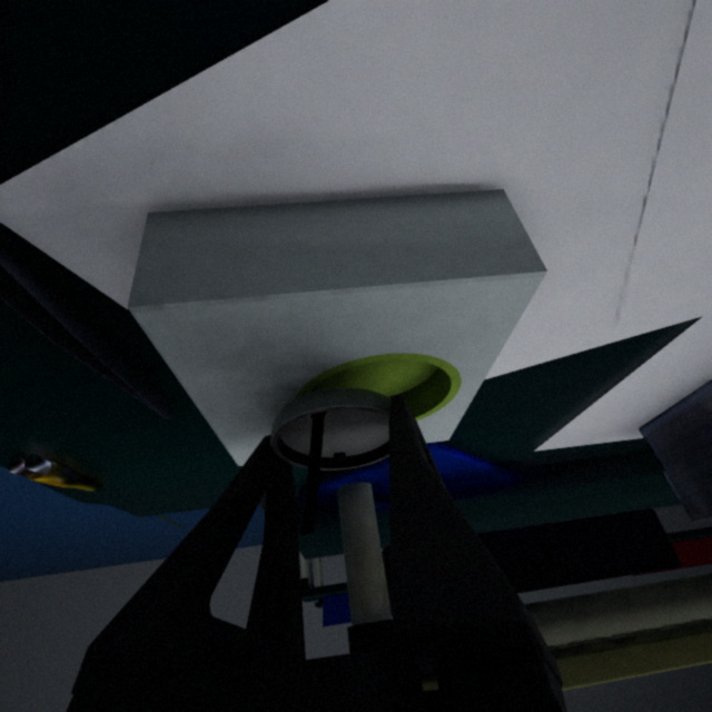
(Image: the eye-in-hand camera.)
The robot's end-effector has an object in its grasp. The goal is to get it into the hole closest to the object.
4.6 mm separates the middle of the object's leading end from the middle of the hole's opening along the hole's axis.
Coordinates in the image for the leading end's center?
(338, 420)
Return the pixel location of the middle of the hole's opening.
(378, 399)
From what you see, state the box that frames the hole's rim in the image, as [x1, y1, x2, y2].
[304, 359, 451, 429]
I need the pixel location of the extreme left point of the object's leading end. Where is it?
(276, 427)
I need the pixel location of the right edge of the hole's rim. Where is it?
(450, 388)
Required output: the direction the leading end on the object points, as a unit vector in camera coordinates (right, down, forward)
[-0.09, -0.77, 0.63]
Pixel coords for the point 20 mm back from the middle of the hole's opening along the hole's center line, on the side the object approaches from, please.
(388, 451)
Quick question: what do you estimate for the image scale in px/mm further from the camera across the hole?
1.2
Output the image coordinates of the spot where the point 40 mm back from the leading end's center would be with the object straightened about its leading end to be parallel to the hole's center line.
(352, 537)
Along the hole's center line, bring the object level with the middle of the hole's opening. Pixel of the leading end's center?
(337, 408)
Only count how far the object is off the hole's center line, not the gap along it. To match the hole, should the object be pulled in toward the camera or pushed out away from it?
Pulled in
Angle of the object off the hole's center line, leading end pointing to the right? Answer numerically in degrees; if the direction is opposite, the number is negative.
+2
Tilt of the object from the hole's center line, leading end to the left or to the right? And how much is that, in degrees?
Right, 2 degrees
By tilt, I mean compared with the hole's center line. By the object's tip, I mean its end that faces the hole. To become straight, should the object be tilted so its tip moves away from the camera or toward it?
It should be tilted so its tip moves toward the camera.
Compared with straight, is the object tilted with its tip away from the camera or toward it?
It's tilted with its tip away from the camera.
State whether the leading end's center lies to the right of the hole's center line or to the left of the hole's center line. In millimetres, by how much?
Left, 16 mm
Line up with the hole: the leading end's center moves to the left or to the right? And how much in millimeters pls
Right, 16 mm
